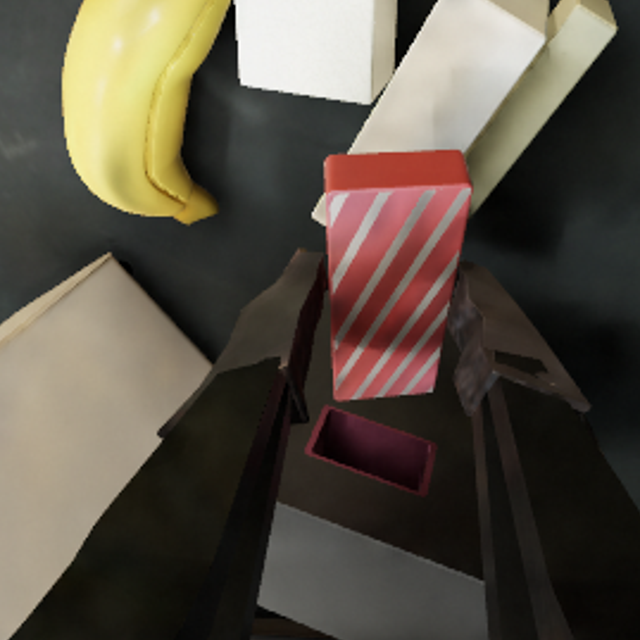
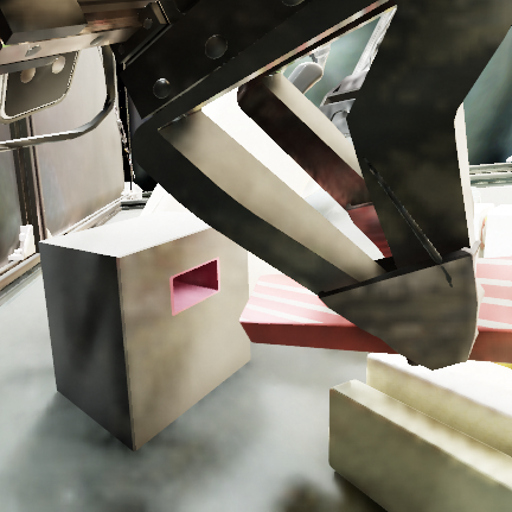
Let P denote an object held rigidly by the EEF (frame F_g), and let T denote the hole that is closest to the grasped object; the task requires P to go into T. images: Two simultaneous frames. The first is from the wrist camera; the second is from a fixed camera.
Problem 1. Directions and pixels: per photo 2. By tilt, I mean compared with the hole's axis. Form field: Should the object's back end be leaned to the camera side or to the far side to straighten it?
The back end should be leaned 4.0° to the far side.
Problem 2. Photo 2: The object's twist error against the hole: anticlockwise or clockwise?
The twist error is anticlockwise.
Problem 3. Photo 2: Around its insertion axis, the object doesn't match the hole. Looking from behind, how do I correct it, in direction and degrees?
Clockwise by 22.7°
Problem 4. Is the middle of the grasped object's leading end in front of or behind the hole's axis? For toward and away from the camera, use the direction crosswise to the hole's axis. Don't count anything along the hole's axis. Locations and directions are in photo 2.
Behind
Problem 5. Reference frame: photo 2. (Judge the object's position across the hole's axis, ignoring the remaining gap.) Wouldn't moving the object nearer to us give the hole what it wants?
Yes
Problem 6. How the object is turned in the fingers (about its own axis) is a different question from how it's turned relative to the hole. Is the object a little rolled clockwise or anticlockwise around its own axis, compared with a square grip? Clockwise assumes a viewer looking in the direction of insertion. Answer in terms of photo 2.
Anticlockwise
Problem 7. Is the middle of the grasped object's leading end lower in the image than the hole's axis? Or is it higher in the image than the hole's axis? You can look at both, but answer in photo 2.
Lower
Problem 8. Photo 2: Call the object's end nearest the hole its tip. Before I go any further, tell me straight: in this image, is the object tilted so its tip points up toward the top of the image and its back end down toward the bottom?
No
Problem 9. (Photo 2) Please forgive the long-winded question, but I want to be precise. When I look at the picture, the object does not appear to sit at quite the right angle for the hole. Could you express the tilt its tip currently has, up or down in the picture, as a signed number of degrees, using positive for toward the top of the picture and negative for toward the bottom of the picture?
-14.3°
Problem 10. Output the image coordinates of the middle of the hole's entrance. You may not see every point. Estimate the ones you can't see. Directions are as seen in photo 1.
(372, 448)
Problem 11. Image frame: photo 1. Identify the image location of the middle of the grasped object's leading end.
(382, 379)
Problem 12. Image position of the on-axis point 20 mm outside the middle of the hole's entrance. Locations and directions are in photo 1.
(383, 396)
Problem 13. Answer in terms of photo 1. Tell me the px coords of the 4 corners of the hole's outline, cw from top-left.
(329, 408), (431, 444), (420, 492), (310, 452)
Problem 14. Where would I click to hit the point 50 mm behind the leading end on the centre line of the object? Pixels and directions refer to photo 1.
(391, 258)
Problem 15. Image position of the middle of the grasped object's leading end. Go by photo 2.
(254, 307)
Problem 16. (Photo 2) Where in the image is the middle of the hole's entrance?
(197, 284)
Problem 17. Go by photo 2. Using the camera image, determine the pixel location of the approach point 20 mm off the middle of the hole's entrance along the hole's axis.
(249, 296)
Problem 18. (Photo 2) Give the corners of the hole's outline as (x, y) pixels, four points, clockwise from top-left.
(172, 278), (217, 259), (218, 290), (174, 312)
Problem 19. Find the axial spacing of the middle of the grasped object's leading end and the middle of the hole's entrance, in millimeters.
20.9 mm
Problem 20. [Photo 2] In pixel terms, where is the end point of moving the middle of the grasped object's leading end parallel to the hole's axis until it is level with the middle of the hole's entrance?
(199, 293)
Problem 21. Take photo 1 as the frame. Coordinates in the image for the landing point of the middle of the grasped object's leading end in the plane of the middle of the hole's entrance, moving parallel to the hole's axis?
(371, 432)
